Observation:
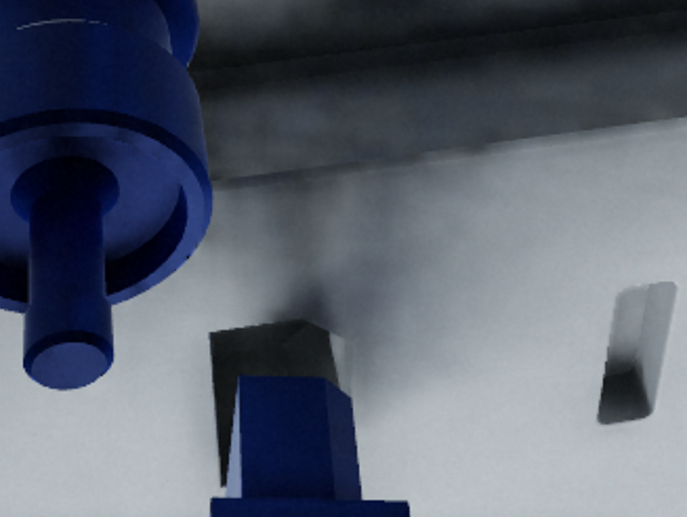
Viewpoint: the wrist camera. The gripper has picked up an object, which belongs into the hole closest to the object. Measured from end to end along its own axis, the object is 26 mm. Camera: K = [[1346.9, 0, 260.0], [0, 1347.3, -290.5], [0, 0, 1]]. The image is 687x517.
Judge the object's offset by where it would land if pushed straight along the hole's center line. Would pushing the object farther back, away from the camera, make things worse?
Yes
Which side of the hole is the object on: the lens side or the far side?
the far side
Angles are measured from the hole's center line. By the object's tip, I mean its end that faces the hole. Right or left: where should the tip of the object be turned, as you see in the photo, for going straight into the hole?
left
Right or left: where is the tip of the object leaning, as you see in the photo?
right
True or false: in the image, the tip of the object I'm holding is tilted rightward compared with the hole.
True
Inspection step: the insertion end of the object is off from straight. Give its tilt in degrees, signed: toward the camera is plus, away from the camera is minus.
-5°
